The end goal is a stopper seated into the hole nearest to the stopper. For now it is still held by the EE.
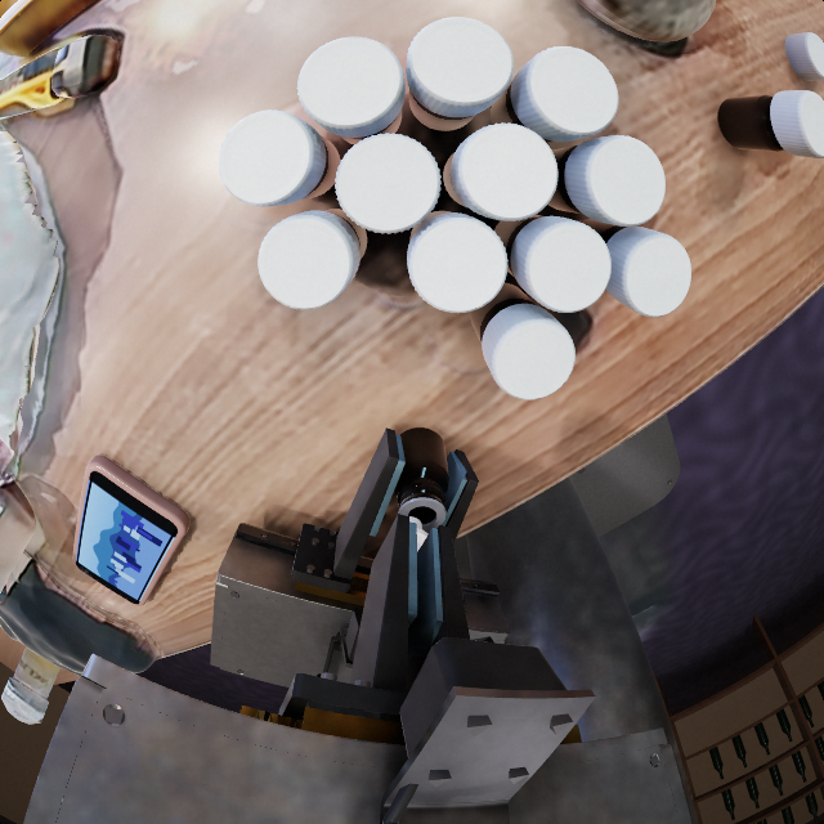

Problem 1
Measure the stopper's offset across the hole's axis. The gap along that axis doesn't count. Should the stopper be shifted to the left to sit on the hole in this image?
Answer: No
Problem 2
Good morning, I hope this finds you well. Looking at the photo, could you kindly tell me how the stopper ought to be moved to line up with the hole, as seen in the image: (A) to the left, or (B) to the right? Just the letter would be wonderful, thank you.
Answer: B
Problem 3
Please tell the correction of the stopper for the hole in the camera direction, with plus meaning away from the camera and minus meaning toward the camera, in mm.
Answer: -2 mm
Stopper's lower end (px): x=409, y=525
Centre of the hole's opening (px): x=422, y=516
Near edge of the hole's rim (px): x=422, y=506
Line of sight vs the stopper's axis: 42°
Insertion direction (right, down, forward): [-0.02, -0.52, 0.85]
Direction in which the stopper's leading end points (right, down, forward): [-0.02, -0.44, 0.90]
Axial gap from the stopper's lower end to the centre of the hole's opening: 3 mm
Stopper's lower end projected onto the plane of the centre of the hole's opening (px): x=409, y=521
